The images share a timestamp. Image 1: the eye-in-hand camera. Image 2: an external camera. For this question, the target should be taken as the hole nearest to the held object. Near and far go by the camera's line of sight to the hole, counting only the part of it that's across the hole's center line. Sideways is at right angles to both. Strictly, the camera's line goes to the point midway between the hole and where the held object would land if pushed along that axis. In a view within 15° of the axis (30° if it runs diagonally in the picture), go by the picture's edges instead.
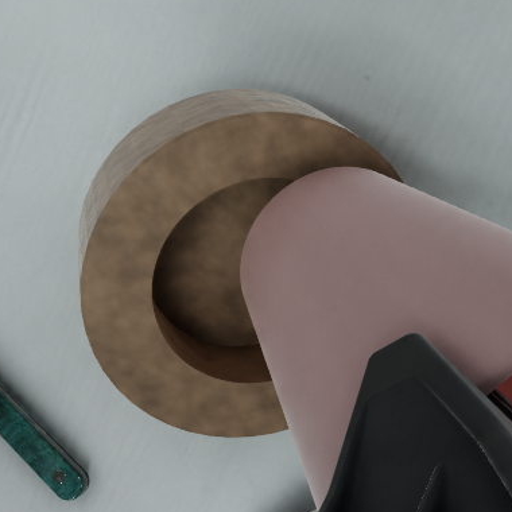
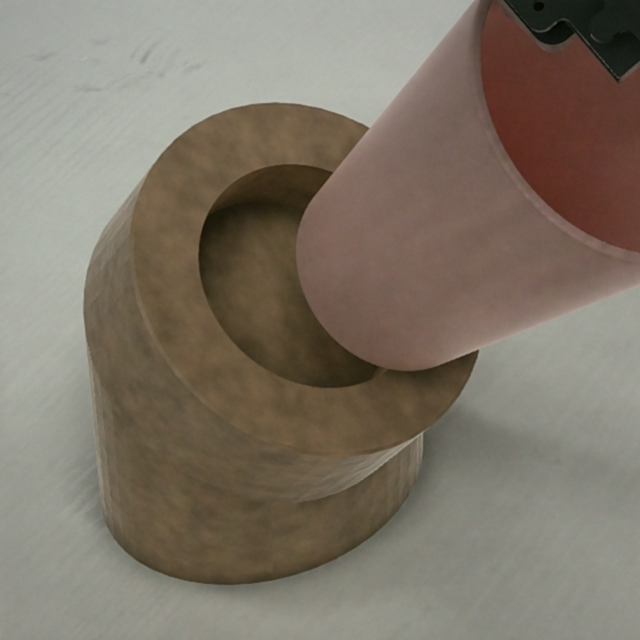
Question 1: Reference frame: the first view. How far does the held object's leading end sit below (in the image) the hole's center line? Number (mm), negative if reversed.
-7.4

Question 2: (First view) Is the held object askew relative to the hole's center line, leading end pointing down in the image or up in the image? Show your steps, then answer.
Leading end at [333, 257]
30 mm back along its center line: [371, 298]
If it were straight, that would be at [365, 295]
The difference has a component of 4.0 px down in the image
At about 3.26 px/mm, that's 4.0 / 3.26 = 1.2 mm
Its tail end leans asin(1.2 / 30) = 2° that way, so its leading end points up in the image
Answer: up

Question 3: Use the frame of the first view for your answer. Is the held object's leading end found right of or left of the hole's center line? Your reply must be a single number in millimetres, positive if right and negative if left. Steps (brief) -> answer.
Leading end at [333, 257], hole at [265, 283]
Gap along the axis ≈ 4.2 mm
Pushed straight in, it lands at [329, 253]
Its miss has a component of 65.5 px right
Scale that way ≈ 3.1 px/mm
Offset = 65.5 / 3.1 = 21.1 mm
Answer: 21.1

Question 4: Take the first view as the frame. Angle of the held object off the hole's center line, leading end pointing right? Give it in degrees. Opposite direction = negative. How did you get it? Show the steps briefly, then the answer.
Leading end at [333, 257]
30 mm back along its center line: [371, 298]
If it were straight, that would be at [365, 295]
The difference has a component of 5.8 px right
At about 3.38 px/mm, that's 5.8 / 3.38 = 1.7 mm
Its tail end leans asin(1.7 / 30) = 3° that way, so its leading end points left
Answer: -3
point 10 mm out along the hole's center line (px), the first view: [272, 296]
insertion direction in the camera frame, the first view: [-0.34, -0.27, 0.90]
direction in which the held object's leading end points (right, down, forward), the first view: [-0.40, -0.31, 0.87]
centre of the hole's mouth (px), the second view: [312, 274]
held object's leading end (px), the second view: [389, 271]
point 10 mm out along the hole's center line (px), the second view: [326, 260]
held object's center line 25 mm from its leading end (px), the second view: [430, 240]
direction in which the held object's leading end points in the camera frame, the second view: [-0.43, 0.32, 0.84]
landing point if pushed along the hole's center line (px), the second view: [383, 276]
